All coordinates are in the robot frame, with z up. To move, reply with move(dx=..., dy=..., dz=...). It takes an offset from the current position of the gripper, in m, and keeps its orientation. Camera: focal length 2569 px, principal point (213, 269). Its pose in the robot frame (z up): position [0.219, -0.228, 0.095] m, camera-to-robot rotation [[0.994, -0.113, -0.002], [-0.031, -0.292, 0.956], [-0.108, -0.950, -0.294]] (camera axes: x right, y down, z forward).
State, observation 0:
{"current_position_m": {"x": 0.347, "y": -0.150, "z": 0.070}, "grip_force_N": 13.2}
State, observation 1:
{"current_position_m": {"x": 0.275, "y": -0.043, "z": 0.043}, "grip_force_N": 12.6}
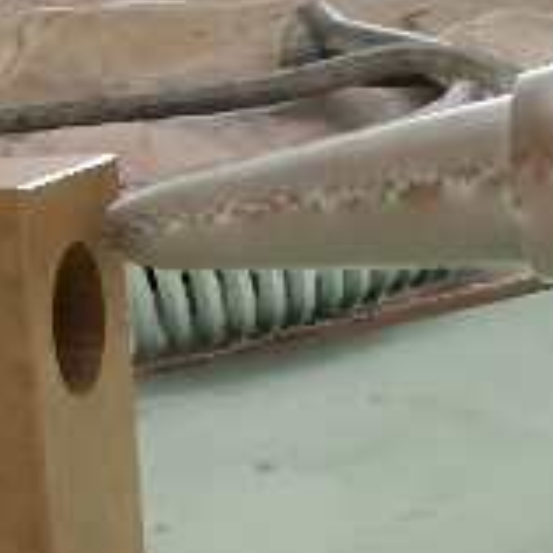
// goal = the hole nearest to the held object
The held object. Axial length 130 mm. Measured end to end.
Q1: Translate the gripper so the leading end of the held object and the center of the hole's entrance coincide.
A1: move(dx=-0.004, dy=-0.007, dz=-0.005)

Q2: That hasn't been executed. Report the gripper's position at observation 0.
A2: {"x": 0.347, "y": -0.150, "z": 0.070}
